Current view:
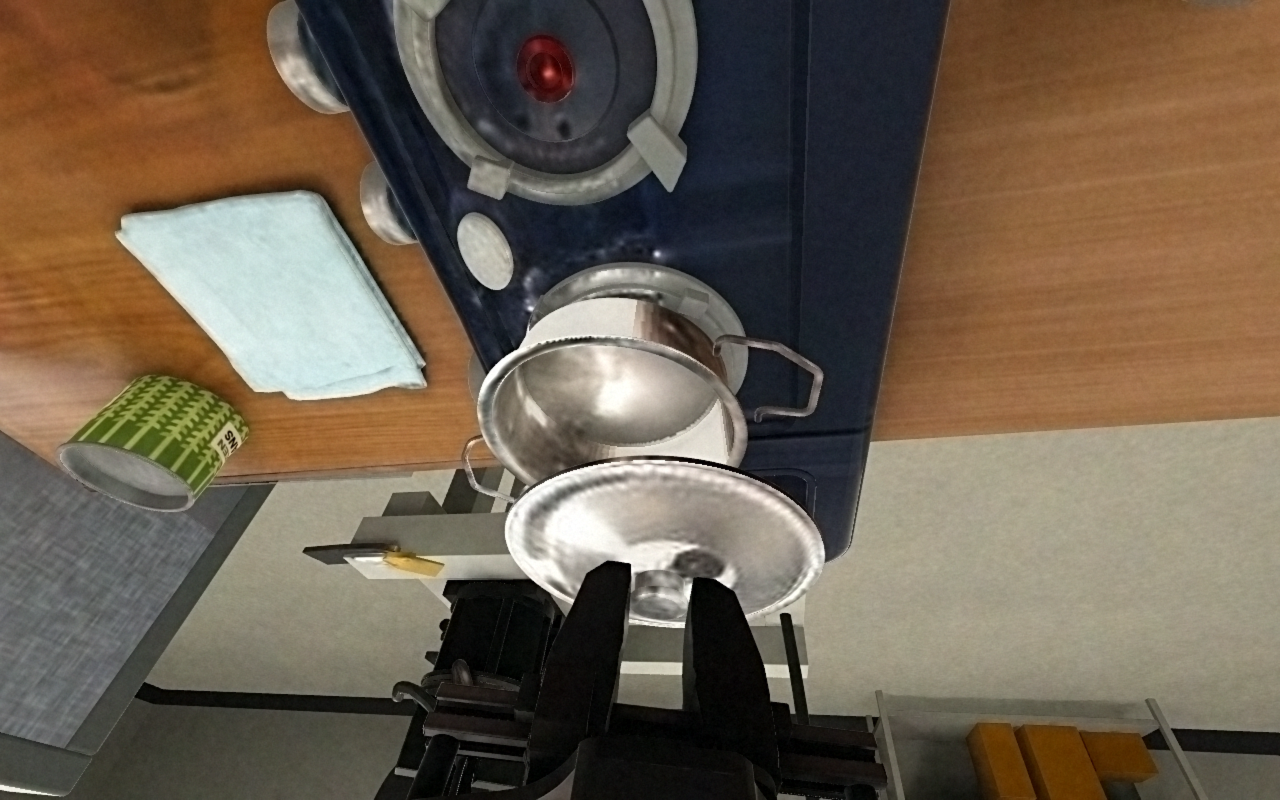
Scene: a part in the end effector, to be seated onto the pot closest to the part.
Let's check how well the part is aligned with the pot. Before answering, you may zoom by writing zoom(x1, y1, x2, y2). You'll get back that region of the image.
zoom(420, 100, 1120, 800)
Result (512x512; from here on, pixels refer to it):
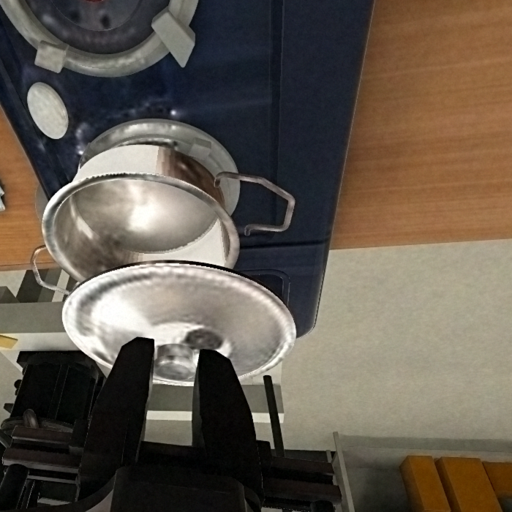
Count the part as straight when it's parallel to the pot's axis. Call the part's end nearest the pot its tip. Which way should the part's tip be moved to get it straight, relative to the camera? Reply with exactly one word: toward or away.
toward
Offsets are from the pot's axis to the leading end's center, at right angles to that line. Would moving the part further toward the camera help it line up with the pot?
Yes
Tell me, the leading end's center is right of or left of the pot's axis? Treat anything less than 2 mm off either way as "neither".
Right
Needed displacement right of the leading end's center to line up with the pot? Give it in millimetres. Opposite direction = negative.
-20.9
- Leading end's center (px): [177, 332]
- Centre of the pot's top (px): [138, 250]
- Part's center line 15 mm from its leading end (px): [174, 367]
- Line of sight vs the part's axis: 60°
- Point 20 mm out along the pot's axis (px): [133, 285]
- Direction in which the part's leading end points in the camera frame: [0.09, -0.70, 0.71]
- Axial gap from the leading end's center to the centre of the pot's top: 36.7 mm
